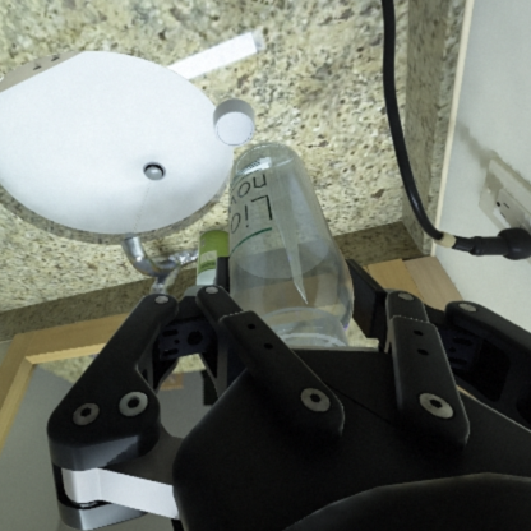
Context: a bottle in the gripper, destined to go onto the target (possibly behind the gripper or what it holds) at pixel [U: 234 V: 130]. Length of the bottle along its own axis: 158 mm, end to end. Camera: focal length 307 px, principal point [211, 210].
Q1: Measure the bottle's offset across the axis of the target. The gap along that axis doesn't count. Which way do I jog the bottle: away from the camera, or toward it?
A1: toward

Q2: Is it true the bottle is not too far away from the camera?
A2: No

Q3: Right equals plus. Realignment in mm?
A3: -20 mm

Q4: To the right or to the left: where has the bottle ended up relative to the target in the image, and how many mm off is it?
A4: To the right, 20 mm

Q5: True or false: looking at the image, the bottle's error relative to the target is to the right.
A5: True

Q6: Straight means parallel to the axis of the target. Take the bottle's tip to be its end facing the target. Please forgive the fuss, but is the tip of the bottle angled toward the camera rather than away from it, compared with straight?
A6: No

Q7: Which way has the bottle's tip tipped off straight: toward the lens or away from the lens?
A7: Away from the lens, by 6°.
